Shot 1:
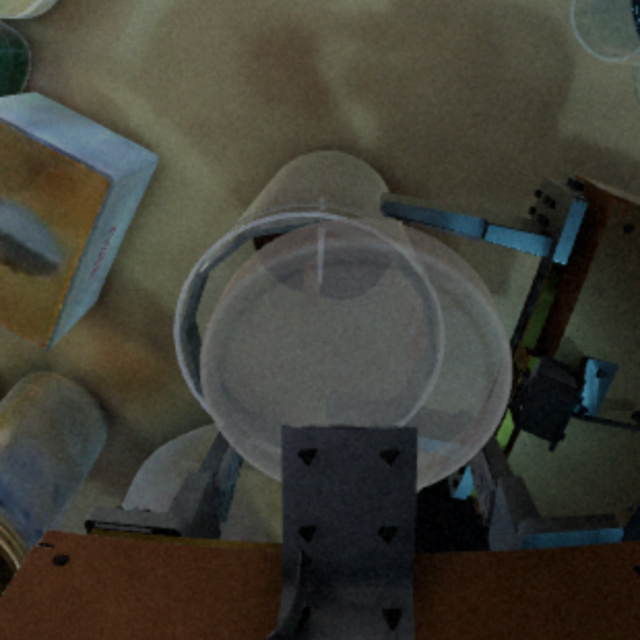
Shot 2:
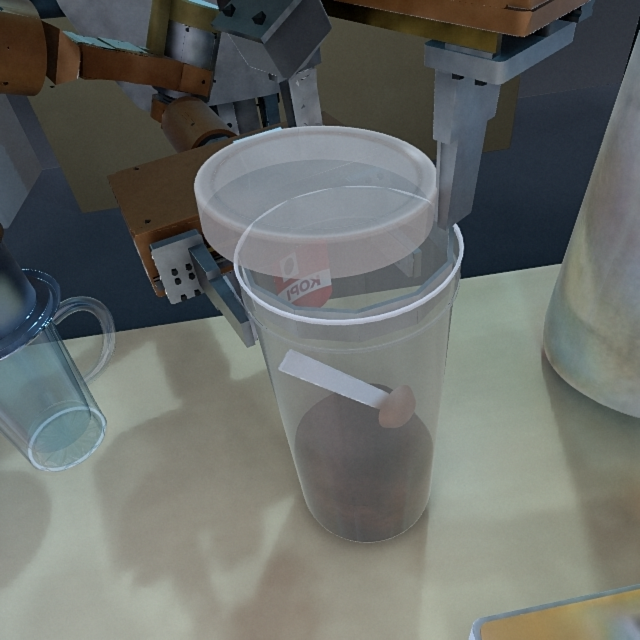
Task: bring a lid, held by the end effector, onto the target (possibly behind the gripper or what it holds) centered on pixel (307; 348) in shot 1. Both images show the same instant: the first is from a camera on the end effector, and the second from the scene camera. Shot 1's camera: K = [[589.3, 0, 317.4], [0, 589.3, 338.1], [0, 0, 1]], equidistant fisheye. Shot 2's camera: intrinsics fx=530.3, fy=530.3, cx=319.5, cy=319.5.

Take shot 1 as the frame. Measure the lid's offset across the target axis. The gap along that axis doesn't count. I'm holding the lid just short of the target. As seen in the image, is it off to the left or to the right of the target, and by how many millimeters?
To the right, 16.5 mm

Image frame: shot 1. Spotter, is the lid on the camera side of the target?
Yes

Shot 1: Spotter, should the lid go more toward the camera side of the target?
No

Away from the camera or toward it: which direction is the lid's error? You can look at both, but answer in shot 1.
Toward the camera.

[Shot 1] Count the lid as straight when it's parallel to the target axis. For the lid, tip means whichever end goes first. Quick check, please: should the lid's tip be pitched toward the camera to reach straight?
No
